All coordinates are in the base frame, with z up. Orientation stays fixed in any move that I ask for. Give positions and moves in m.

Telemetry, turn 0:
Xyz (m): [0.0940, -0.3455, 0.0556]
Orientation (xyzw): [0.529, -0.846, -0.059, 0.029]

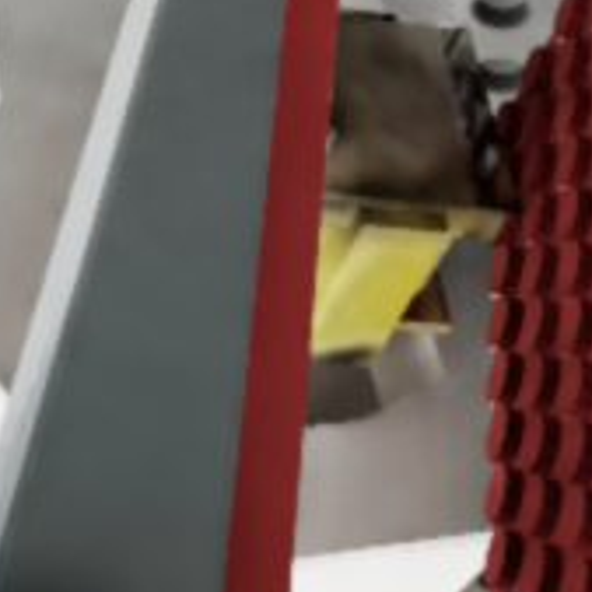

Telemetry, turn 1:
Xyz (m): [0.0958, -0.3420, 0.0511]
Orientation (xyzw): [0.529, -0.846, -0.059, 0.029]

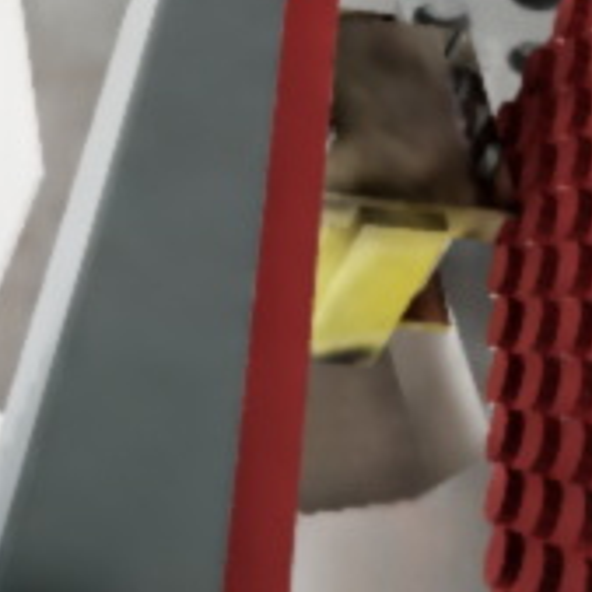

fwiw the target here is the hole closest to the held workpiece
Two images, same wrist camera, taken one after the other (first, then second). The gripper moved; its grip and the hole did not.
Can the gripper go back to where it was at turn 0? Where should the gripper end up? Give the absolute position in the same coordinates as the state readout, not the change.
[0.0940, -0.3455, 0.0556]

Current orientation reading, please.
[0.529, -0.846, -0.059, 0.029]

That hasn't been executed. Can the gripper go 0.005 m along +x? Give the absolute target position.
[0.1008, -0.3420, 0.0511]
